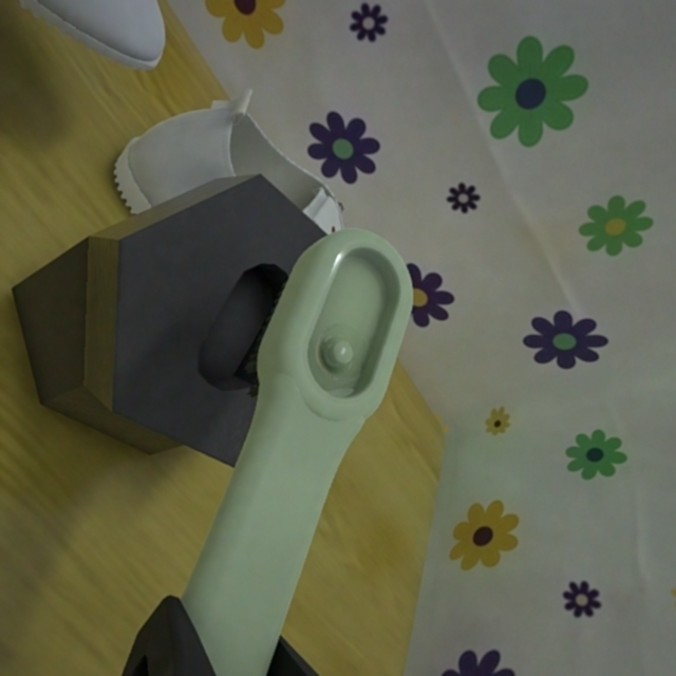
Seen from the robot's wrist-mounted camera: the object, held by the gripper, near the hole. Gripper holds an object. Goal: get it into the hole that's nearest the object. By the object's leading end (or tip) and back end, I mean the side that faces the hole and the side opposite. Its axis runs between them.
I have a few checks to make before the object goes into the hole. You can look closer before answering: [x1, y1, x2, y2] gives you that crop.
[140, 210, 430, 500]
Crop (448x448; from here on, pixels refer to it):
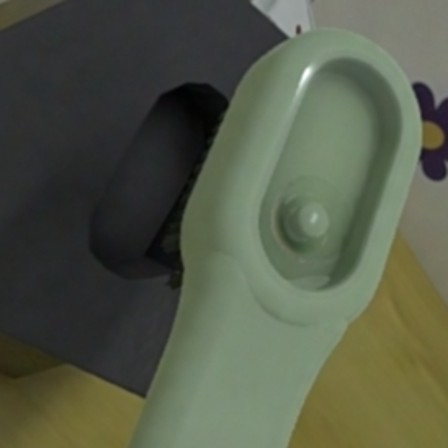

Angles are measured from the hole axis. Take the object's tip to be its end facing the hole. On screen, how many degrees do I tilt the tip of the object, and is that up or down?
18.9°, up

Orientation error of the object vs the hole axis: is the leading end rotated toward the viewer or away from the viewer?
Away

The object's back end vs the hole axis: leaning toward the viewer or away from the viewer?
Toward

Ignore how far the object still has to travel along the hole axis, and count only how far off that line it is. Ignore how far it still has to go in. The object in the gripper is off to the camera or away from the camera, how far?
To the camera, 2.9 mm.
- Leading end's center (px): [239, 207]
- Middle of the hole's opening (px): [169, 182]
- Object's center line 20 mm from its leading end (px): [281, 190]
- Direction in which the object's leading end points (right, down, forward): [-0.53, 0.19, 0.83]
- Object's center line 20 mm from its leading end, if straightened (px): [288, 224]
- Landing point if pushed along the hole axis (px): [160, 181]
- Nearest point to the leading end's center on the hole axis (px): [249, 208]
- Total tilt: 21.8 deg
